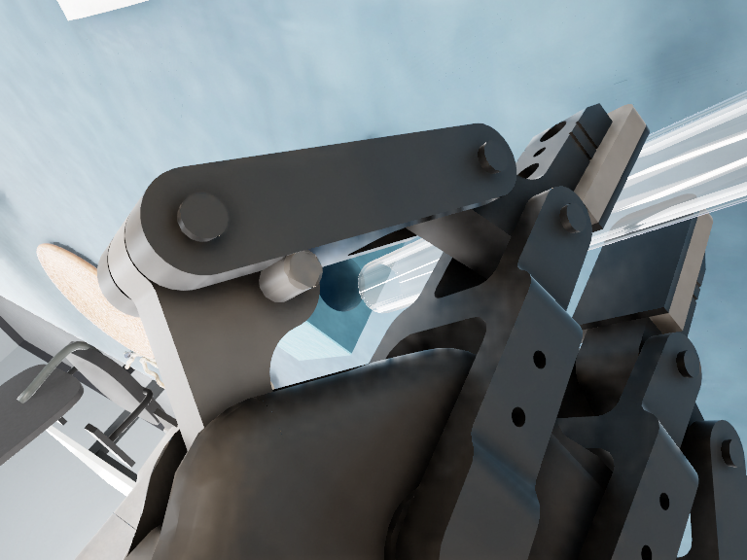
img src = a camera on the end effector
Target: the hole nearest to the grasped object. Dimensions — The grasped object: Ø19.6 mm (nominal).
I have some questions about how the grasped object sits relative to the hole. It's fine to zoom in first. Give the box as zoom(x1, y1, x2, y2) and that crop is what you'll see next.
zoom(290, 210, 460, 380)
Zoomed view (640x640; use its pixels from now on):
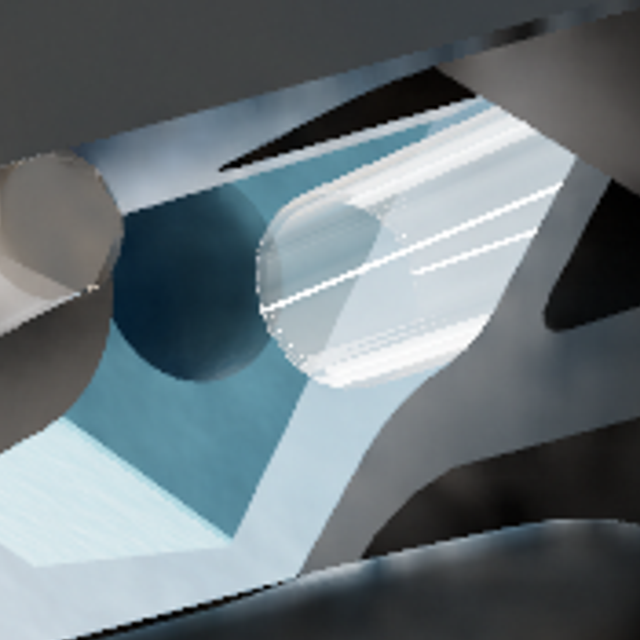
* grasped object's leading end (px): (340, 289)
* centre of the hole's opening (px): (194, 274)
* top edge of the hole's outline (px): (166, 169)
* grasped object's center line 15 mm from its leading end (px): (432, 254)
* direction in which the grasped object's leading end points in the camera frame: [-0.55, 0.22, 0.81]
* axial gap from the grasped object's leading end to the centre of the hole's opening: 2 mm
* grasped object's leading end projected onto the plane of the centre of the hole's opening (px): (328, 292)
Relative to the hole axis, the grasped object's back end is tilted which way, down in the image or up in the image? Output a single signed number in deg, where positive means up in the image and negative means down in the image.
4
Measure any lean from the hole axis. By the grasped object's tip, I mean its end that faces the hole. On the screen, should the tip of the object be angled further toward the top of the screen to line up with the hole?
Yes
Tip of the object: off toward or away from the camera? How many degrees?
Away, 2°
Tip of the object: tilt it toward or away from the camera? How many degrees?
Toward, 2°
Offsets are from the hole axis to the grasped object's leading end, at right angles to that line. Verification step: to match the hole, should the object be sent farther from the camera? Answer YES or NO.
NO
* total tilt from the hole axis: 4 degrees
